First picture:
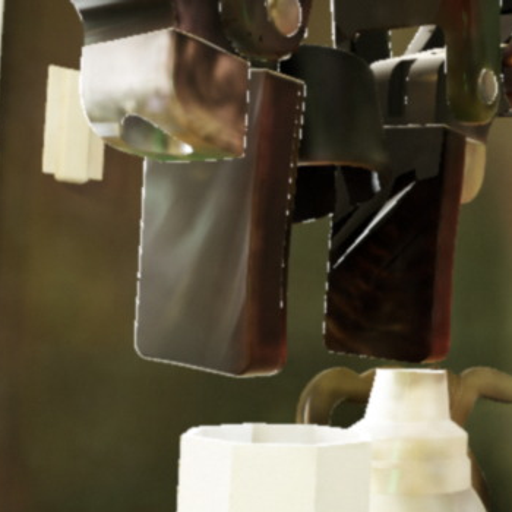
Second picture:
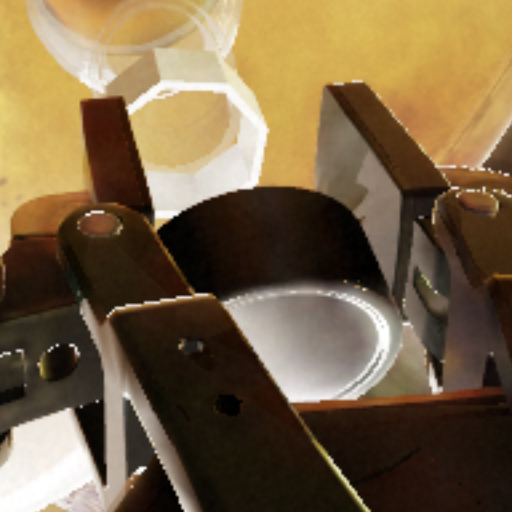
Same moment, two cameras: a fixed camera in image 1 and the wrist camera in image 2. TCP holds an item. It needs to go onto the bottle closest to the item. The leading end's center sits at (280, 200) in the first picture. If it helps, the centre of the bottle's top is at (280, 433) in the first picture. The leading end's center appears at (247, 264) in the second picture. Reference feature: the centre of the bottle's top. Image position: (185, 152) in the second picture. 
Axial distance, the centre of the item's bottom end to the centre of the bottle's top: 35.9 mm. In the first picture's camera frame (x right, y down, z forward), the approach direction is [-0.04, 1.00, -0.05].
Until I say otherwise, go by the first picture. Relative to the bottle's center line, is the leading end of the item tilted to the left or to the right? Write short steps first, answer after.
Leading end at (280, 200)
10 mm back along its center line: (269, 138)
If it were straight, that would be at (283, 135)
The difference has a component of 14.7 px to the left
At about 6.63 px/mm, that's 14.7 / 6.63 = 2.2 mm
Its rear end leans asin(2.2 / 10) = 13° that way, so its leading end points to the right
So: Right

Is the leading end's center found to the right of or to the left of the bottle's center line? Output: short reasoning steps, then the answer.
Leading end at (280, 200), bottle at (280, 433)
Gap along the axis ≈ 35.9 mm
Pushed straight on, it lands at (268, 436)
Its miss has a component of 11.5 px to the left
Scale that way ≈ 6.63 px/mm
Offset = 11.5 / 6.63 = 1.7 mm
So: Left

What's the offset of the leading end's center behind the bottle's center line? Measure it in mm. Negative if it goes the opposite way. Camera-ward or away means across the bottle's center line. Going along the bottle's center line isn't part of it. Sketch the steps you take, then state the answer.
The first picture: leading end at (280, 200), bottle at (280, 433)
The second picture: leading end at (247, 264), bottle at (185, 152)
Let g be the gap along the axis, d the offset away from the first picture's camera, and s the offset to the right in the first picture
s ≈ -1.7 mm
In the first picture it looks 35.1 mm out along the axis: 0.99 g + 0.11 d = 35.1
In the second picture it looks 4.7 mm across the axis (right is positive): -0.88 d - 0.48 s = 4.7
Solving: g = 35.9 mm, d = -4.4 mm
So: -4.4

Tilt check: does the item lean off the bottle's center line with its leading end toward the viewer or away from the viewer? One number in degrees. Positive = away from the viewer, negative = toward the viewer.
-7
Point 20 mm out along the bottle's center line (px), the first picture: (286, 305)
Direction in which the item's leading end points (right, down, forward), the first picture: [0.20, 0.97, -0.13]
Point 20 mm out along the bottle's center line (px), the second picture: (201, 214)
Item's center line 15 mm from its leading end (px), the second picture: (271, 350)
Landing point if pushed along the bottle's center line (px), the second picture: (210, 143)

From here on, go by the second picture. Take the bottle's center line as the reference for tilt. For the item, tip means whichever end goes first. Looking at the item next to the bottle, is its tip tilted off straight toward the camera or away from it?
Its tip is tilted off toward the camera.
